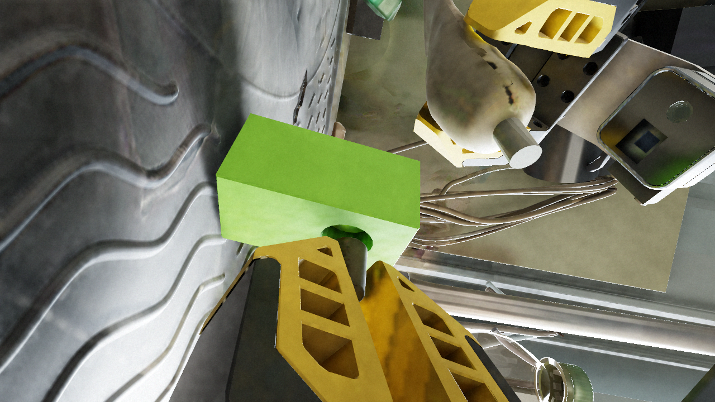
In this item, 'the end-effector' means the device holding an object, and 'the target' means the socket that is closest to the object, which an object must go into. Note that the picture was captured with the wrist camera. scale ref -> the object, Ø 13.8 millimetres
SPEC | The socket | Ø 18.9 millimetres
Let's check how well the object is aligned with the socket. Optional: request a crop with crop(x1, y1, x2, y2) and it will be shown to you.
crop(290, 180, 420, 310)
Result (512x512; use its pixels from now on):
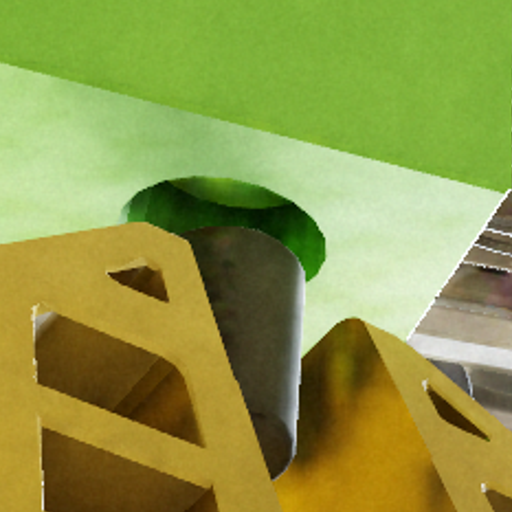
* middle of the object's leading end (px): (226, 276)
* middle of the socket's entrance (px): (221, 241)
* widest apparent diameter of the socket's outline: 212 px
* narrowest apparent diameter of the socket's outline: 120 px
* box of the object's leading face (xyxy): [146, 222, 305, 327]
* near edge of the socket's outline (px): (231, 178)
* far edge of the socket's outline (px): (212, 297)
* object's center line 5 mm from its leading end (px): (223, 321)
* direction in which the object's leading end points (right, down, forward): [0.03, -0.65, 0.76]
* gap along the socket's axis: 4.0 mm
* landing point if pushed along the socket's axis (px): (232, 239)
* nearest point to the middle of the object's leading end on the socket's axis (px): (214, 278)
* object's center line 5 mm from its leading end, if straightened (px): (217, 326)
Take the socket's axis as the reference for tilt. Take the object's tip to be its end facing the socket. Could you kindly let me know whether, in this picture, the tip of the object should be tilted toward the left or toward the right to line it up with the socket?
The tip should be tilted toward the right.
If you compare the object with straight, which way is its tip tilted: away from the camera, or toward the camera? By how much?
Away from the camera, 8.7 degrees
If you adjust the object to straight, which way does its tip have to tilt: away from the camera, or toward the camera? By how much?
Toward the camera, 8.7 degrees
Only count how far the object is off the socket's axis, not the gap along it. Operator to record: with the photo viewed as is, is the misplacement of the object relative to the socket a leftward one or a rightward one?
Rightward
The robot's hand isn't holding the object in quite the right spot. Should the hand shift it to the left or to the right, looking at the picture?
It should shift it to the left.
